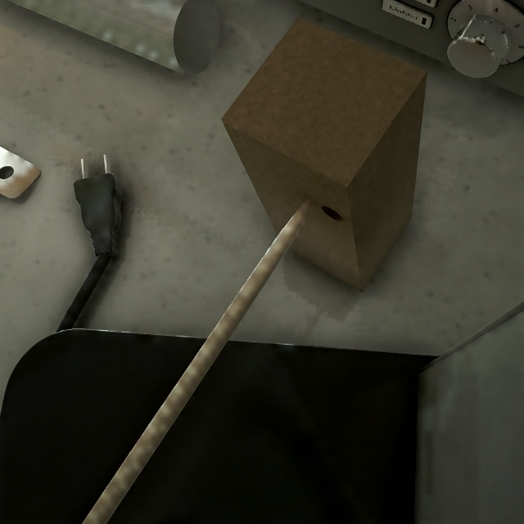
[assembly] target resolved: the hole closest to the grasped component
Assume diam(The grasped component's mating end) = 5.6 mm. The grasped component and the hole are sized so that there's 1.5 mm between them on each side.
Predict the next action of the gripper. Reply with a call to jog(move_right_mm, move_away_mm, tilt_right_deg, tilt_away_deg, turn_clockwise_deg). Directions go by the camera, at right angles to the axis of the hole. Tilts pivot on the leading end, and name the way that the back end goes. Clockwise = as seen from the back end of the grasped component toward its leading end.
jog(8.5, 1.9, -1, 1, 0)
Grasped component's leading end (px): (310, 201)
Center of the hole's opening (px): (332, 213)
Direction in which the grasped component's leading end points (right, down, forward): [0.55, -0.82, 0.18]
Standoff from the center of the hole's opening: 1.3 mm
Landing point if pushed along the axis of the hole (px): (312, 198)
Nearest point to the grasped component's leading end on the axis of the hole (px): (330, 216)
